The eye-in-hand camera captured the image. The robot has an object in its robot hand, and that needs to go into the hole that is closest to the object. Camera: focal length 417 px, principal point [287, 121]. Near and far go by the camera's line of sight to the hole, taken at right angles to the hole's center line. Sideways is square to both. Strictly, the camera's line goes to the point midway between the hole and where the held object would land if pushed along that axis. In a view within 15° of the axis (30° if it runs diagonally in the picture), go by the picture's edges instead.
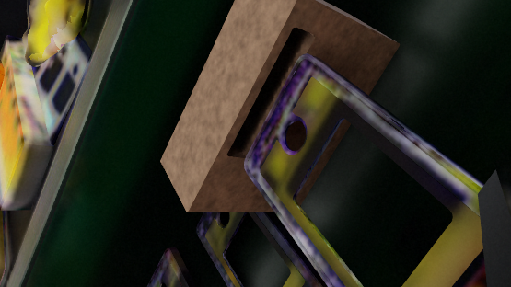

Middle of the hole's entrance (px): [269, 97]
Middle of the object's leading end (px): [275, 111]
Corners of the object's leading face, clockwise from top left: [299, 52], [312, 56], [254, 164], [241, 162]
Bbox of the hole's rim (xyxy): [226, 26, 316, 158]
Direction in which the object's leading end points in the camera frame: [-0.51, -0.53, 0.68]
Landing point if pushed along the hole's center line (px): [268, 103]
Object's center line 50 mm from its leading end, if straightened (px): [357, 197]

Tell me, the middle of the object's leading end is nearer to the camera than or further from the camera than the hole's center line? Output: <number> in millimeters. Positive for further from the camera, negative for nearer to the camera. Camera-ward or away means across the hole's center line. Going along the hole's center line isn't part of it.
1.7

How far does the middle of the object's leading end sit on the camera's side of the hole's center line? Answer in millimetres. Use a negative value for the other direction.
-1.7

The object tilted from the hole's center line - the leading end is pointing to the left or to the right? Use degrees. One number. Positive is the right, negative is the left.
0
